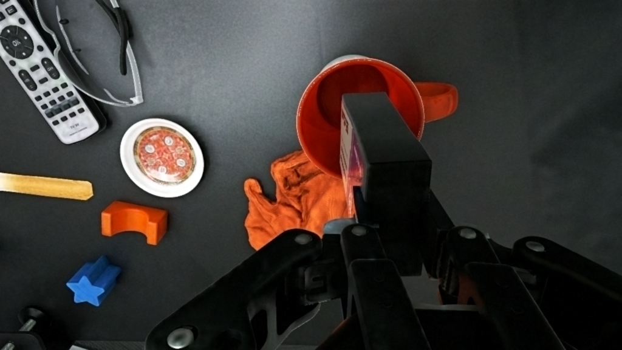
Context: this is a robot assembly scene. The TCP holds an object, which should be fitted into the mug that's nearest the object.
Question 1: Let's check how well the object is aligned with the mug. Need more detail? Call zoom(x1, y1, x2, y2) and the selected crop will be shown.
zoom(240, 50, 470, 280)
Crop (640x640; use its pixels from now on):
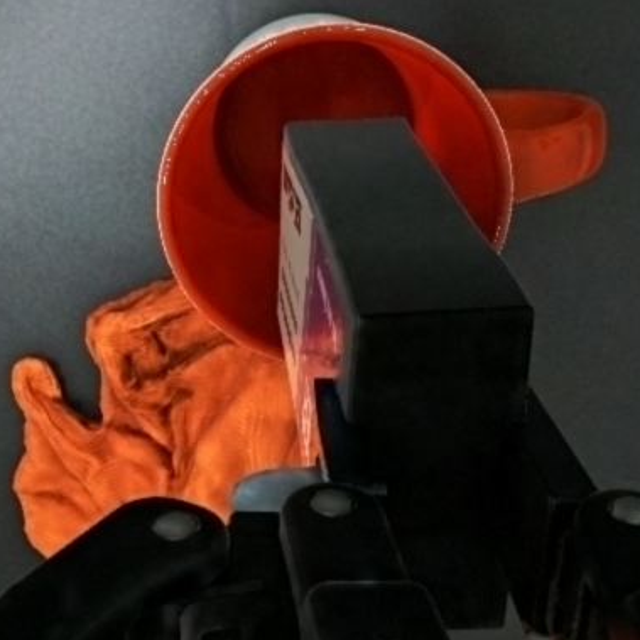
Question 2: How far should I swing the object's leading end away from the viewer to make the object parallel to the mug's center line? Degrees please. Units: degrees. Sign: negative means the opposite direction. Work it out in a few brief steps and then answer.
If it were straight, the object would be seen about 17° from end-on
It's seen about 18° from end-on
Its tail end leans 18 - 17 = 1° away from the viewer, so its leading end points toward the viewer
Final answer: 1
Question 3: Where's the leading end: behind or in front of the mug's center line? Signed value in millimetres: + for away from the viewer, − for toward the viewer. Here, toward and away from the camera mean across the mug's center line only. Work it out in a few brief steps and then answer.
Leading end at [337, 221], mug at [333, 207]
Gap along the axis ≈ 0.6 mm
Pushed straight in, it lands at [337, 220]
Its miss has a component of 14.1 px away from the viewer
Scale that way ≈ 3.76 px/mm
Offset = 14.1 / 3.76 = 3.8 mm
Final answer: 3.8
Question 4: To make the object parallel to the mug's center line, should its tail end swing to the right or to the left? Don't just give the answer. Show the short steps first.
Leading end at [337, 221]
50 mm back along its center line: [363, 290]
If it were straight, that would be at [355, 287]
The difference has a component of 7.1 px to the right
At about 4.76 px/mm, that's 7.1 / 4.76 = 1.5 mm
Its tail end leans asin(1.5 / 50) = 2° that way, so its leading end points to the left
Final answer: Left
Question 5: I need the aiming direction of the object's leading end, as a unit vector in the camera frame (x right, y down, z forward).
[0.01, -0.40, 0.92]
